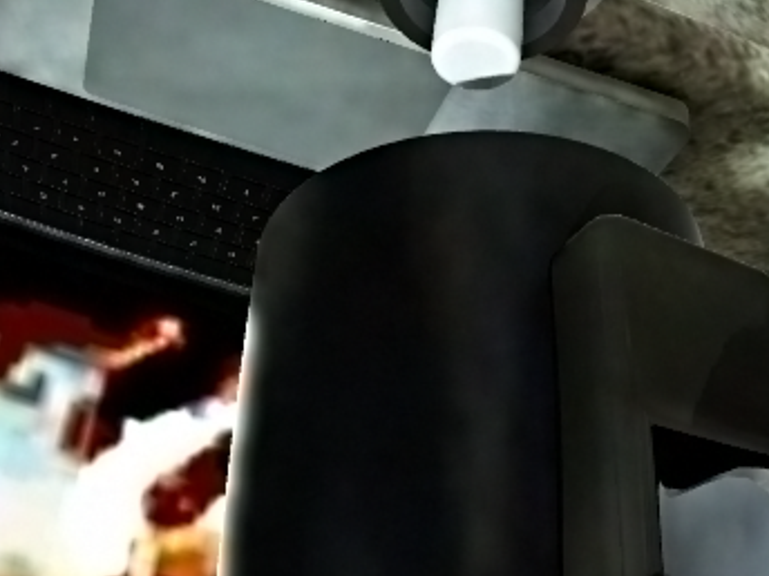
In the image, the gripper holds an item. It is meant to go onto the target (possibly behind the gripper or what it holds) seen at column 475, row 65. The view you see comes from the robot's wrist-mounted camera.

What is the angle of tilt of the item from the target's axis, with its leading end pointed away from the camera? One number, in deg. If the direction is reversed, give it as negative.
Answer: 5

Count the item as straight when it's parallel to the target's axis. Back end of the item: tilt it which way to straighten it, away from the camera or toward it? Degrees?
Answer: Away from the camera, 5°

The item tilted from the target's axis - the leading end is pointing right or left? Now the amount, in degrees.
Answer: 5 degrees left

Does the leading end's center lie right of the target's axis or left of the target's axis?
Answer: Right

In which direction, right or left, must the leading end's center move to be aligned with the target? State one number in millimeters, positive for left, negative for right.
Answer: 3

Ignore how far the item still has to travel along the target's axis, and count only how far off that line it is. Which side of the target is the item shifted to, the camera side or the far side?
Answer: The far side, 3 mm.

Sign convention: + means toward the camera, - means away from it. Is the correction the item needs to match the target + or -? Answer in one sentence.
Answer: The correction is +.
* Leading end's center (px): (480, 281)
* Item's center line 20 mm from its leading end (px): (485, 437)
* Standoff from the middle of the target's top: 31 mm
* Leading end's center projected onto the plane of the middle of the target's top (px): (495, 82)
